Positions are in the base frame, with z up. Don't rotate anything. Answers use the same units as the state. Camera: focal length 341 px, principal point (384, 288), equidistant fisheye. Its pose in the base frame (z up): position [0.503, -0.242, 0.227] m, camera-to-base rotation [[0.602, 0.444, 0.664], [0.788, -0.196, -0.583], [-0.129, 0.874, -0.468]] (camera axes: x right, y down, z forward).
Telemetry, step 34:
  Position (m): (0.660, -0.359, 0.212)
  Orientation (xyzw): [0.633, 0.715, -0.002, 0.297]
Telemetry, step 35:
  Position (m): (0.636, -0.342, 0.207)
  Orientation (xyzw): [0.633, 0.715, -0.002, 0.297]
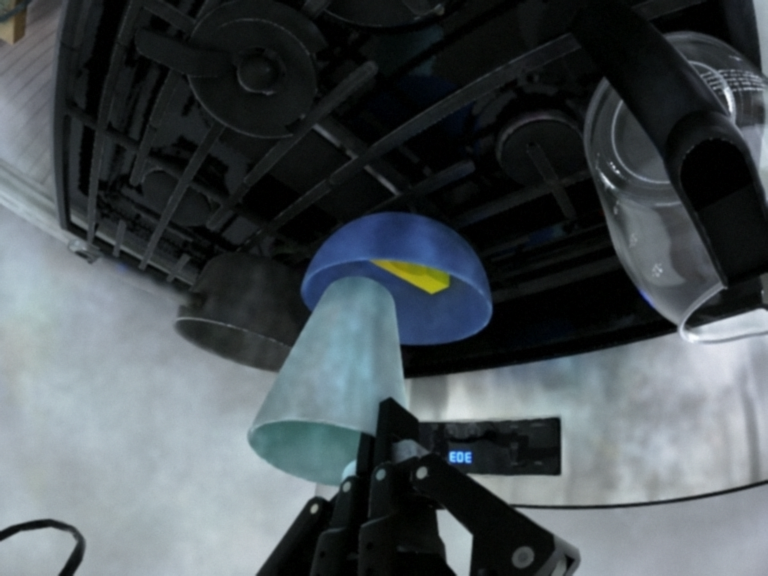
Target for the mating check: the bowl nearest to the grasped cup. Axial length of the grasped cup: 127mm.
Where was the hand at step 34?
(0.660, -0.359, 0.212)
